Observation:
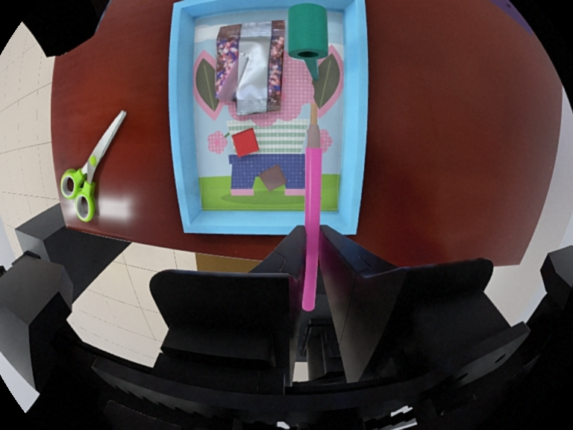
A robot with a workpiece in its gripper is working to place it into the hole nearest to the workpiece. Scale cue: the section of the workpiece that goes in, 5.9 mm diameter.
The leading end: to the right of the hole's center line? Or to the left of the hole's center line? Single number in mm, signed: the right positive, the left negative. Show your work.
Leading end at [313, 103], hole at [308, 54]
Gap along the axis ≈ 22.9 mm
Pushed straight in, it lands at [313, 53]
Its miss has a component of 5.3 px to the right
Scale that way ≈ 2.37 px/mm
Offset = 5.3 / 2.37 = 2.2 mm
=> +2.2
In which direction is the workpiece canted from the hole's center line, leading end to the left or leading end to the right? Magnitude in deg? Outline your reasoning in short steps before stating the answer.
Leading end at [313, 103]
50 mm back along its center line: [312, 215]
If it were straight, that would be at [311, 214]
The difference has a component of 1.4 px to the right
At about 2.14 px/mm, that's 1.4 / 2.14 = 0.7 mm
Its tail end leans asin(0.7 / 50) = 1° that way, so its leading end points to the left
=> left, 1°
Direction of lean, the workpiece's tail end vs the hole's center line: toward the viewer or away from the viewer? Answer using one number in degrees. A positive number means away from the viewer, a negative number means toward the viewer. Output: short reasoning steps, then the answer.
If it were straight, the workpiece would be seen about 85° from end-on
It's seen about 83° from end-on
Its tail end leans 85 - 83 = 2° toward the viewer, so its leading end points away from the viewer
=> -2
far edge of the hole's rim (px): [308, 57]
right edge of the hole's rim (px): [319, 54]
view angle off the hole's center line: 72°
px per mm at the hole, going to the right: 2.3
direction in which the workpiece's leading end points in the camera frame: [-0.01, -0.93, -0.37]
